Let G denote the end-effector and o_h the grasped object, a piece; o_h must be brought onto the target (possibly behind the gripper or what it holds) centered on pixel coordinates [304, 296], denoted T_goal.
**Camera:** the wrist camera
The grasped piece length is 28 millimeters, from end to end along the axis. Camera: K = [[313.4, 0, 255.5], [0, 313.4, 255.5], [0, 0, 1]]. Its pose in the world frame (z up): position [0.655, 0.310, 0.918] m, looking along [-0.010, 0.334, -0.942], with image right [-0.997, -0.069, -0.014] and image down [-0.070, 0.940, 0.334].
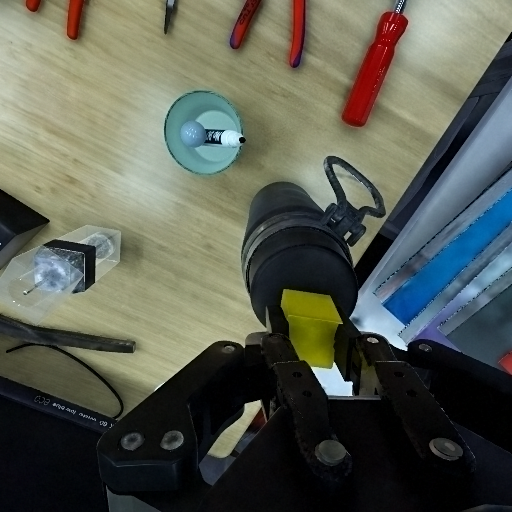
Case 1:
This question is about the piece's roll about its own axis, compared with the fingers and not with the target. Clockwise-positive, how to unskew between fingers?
-6°

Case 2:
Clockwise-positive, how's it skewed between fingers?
+6°

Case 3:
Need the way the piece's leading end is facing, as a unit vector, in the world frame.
[0.00, 0.00, -1.00]

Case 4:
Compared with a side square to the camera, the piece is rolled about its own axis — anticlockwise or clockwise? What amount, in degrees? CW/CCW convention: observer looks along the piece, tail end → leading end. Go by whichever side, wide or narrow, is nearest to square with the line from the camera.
22° clockwise

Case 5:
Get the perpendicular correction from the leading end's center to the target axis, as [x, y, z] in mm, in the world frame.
[-1.8, -5.1, 0.0]

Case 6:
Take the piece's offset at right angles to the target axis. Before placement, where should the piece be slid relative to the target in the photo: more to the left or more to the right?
It should be slid more to the right.

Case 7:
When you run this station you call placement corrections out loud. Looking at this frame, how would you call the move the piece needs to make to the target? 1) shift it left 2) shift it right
2

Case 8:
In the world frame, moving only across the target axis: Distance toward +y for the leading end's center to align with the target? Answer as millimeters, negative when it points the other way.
-5.1

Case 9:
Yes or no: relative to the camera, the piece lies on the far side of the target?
Yes

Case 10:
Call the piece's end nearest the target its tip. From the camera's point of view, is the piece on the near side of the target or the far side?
The far side.

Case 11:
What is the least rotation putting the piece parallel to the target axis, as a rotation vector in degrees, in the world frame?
[0, 0, 0]
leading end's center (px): [302, 312]
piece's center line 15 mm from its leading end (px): [306, 327]
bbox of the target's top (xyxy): [251, 246, 357, 341]
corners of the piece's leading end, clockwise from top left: [283, 288], [330, 293], [321, 336], [275, 330]
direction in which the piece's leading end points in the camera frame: [0.02, -0.34, 0.94]
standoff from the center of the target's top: 9.9 mm
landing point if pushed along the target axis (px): [300, 304]
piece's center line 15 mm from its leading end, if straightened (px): [306, 327]
